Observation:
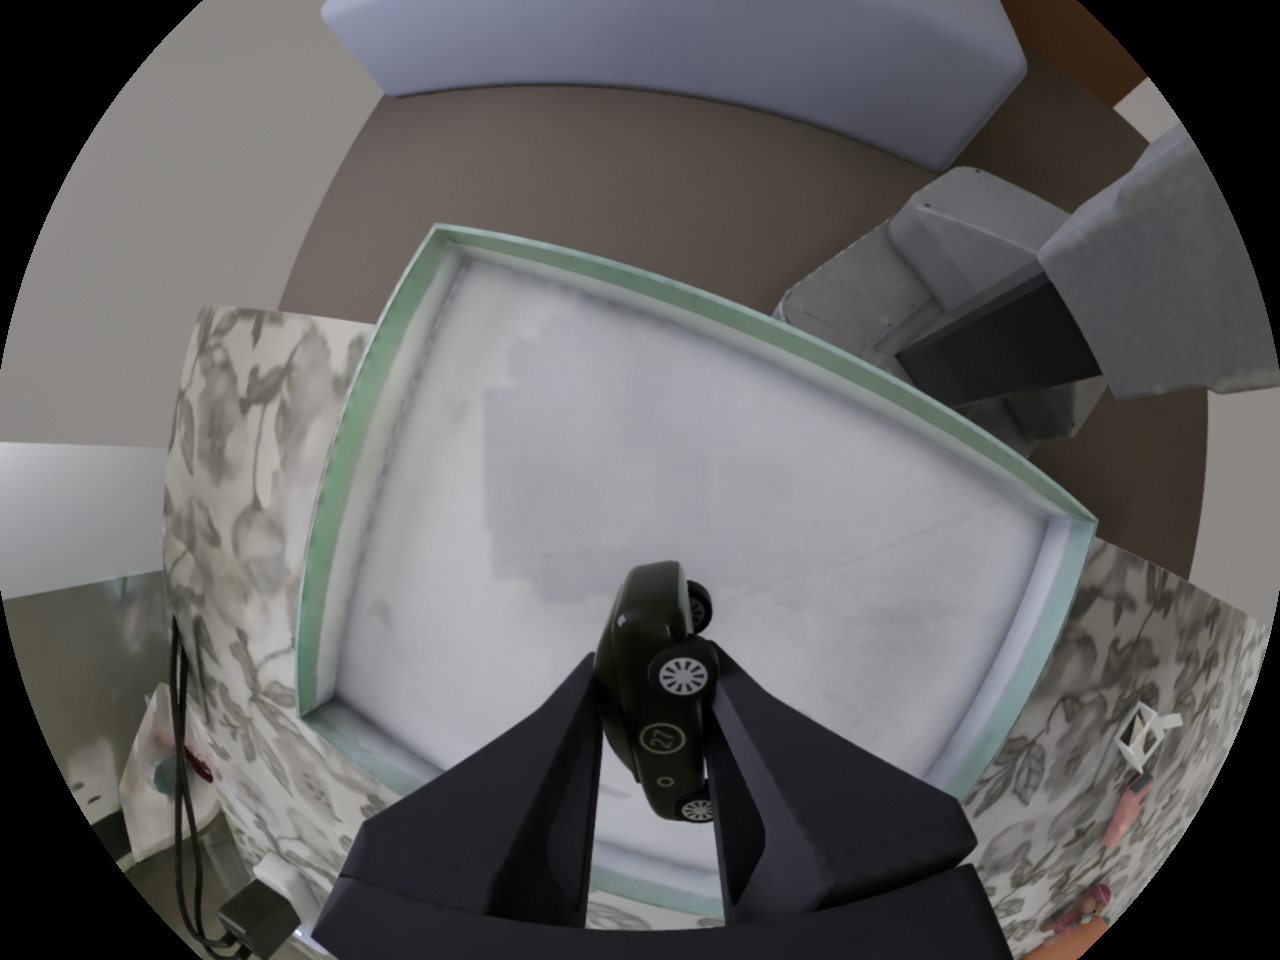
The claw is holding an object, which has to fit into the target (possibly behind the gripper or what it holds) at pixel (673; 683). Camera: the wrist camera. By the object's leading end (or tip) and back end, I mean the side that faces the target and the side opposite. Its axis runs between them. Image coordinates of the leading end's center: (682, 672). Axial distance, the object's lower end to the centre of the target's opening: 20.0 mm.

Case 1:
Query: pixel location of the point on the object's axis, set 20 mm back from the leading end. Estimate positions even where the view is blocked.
(681, 721)

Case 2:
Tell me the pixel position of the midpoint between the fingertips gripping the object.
(650, 664)

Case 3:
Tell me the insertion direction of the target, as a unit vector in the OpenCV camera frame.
[0.08, -0.02, 1.00]

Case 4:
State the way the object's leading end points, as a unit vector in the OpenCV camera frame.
[0.09, -0.21, 0.97]

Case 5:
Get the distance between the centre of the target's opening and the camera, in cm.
15.0 cm

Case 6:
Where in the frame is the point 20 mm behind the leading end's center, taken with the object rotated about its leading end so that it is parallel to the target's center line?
(682, 708)

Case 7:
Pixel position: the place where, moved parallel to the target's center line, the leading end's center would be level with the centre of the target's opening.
(681, 645)

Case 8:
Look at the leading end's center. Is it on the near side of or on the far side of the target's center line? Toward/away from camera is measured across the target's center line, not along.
near side

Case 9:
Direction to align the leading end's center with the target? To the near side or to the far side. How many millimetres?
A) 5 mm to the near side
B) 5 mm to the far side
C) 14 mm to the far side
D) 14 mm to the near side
C

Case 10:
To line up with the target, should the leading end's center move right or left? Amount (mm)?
2 mm left

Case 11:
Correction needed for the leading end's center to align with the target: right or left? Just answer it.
left

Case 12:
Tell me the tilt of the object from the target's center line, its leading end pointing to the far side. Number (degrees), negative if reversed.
-11.4
